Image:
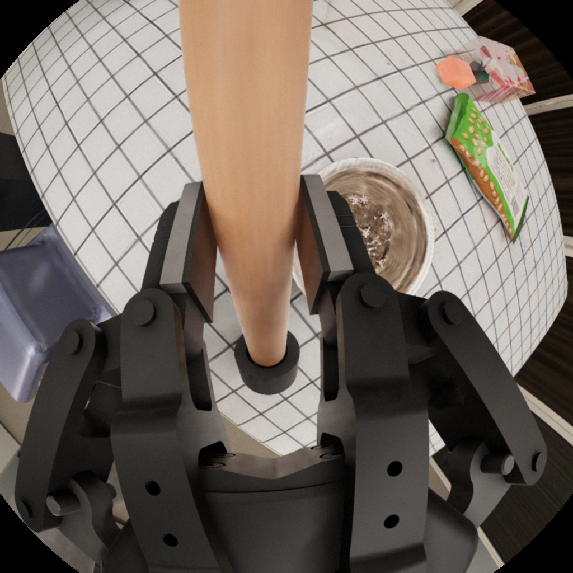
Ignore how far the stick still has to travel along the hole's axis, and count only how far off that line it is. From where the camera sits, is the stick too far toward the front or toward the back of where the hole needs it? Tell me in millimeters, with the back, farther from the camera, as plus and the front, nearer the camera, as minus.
-2.2 mm
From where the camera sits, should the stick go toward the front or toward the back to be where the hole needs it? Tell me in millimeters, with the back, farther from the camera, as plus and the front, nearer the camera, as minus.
+2.2 mm
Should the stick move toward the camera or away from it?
away
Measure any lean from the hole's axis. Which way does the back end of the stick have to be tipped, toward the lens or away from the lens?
Away from the lens
